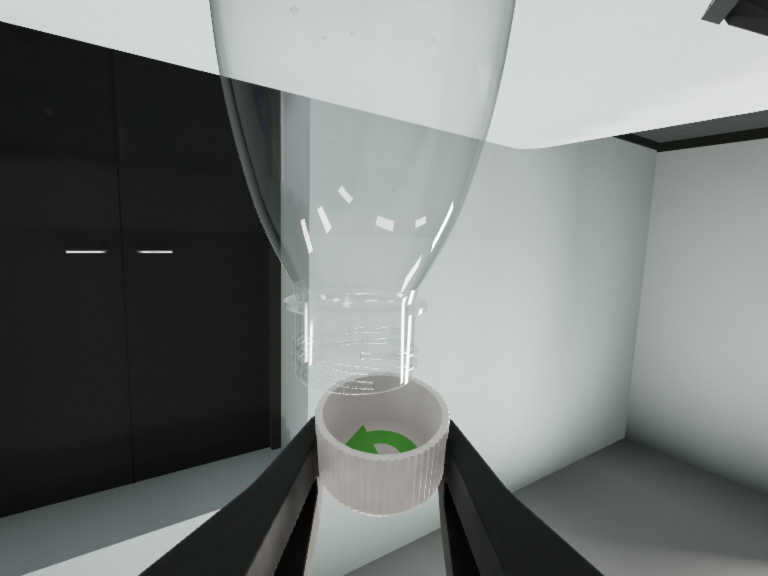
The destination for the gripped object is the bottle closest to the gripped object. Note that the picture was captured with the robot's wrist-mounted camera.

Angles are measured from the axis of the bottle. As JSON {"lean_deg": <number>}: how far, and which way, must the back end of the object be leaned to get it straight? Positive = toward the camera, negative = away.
{"lean_deg": 14.5}
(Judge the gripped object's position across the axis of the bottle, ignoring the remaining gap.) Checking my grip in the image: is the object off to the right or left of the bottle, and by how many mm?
Right, 6.7 mm
